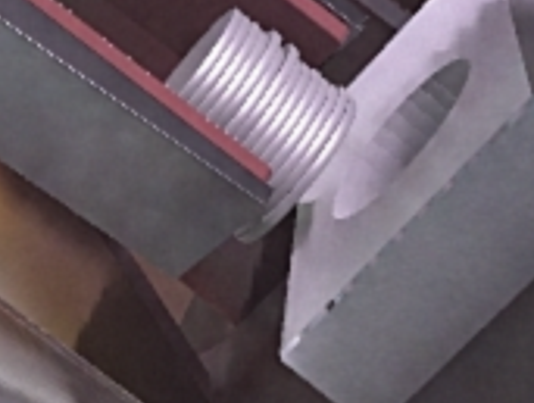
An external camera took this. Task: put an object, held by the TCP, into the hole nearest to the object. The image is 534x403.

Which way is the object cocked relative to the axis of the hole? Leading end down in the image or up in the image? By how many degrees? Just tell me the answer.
1° up

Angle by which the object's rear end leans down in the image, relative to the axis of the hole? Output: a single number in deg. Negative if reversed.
+1

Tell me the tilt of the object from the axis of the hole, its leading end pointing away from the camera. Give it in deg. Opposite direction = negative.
0

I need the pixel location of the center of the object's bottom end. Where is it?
(299, 170)

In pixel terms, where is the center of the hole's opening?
(400, 137)

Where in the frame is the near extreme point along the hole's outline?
(421, 151)

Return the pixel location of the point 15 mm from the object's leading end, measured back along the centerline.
(214, 104)

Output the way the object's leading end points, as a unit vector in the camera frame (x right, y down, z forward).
[0.79, 0.61, 0.09]

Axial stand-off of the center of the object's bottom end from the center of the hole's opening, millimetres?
7 mm

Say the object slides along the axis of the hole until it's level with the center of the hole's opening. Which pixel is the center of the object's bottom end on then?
(338, 203)

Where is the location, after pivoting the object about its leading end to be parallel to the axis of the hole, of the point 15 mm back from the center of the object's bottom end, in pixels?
(215, 102)

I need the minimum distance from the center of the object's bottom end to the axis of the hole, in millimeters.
13
